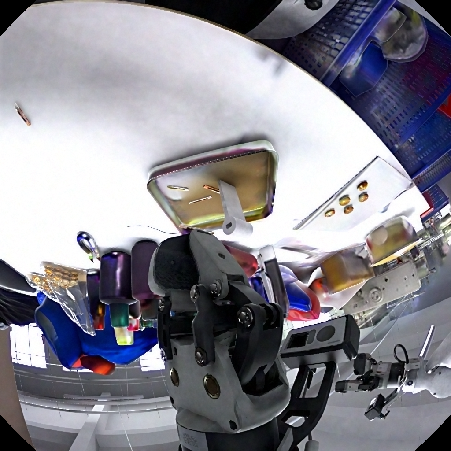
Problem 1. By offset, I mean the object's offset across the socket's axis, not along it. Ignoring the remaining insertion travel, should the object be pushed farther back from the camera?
Yes.

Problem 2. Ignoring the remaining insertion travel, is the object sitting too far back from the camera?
No.

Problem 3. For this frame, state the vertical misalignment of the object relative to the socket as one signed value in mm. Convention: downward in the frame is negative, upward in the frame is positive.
-9.2 mm

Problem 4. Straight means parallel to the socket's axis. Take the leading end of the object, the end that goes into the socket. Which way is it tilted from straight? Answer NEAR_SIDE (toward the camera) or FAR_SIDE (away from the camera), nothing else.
NEAR_SIDE
